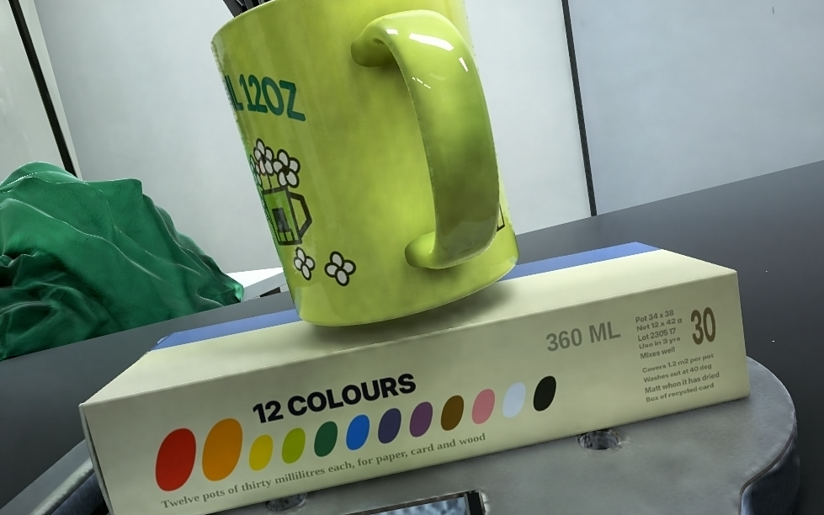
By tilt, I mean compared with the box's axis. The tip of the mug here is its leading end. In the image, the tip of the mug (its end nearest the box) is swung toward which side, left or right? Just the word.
right
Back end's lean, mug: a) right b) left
b
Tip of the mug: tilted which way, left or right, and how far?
4° to the right
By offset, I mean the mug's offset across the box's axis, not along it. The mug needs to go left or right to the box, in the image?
Left
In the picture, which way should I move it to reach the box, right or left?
left
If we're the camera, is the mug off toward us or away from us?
away from us
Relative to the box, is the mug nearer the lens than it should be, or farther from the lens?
Farther
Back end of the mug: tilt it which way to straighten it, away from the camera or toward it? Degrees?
Away from the camera, 2°
